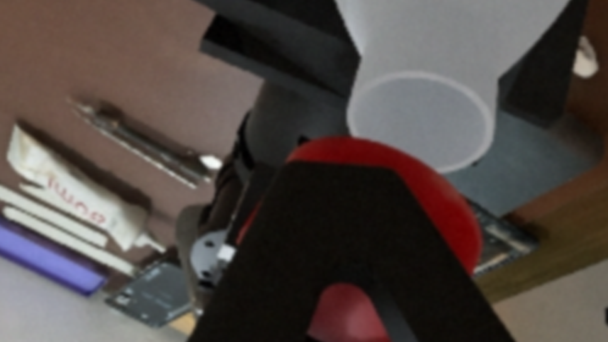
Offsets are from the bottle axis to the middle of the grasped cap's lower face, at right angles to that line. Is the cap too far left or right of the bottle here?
left
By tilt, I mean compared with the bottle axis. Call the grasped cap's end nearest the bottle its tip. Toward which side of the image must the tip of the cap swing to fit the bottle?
Left
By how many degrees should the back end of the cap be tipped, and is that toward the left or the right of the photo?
12°, toward the right.
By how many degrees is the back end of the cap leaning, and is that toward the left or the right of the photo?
12°, toward the left.
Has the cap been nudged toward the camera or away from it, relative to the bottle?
Toward it
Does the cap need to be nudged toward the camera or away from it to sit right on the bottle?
Away from it
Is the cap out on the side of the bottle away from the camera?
No
